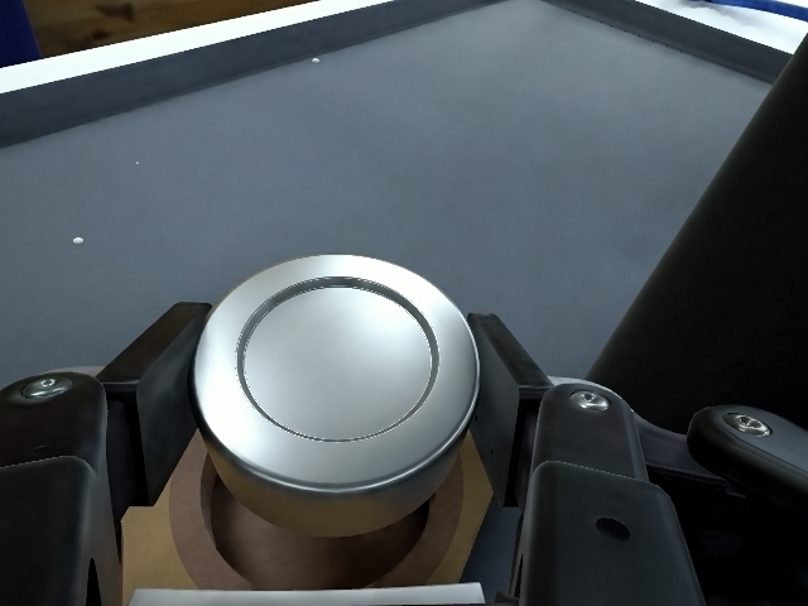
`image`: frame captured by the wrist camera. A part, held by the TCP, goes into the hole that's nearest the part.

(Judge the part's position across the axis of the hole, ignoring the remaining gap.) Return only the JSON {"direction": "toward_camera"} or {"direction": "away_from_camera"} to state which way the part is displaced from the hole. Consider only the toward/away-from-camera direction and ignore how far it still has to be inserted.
{"direction": "away_from_camera"}
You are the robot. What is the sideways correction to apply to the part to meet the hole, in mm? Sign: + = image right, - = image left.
-4.1 mm
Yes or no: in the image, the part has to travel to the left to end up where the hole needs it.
Yes
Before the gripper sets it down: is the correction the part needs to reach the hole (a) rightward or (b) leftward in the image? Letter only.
b
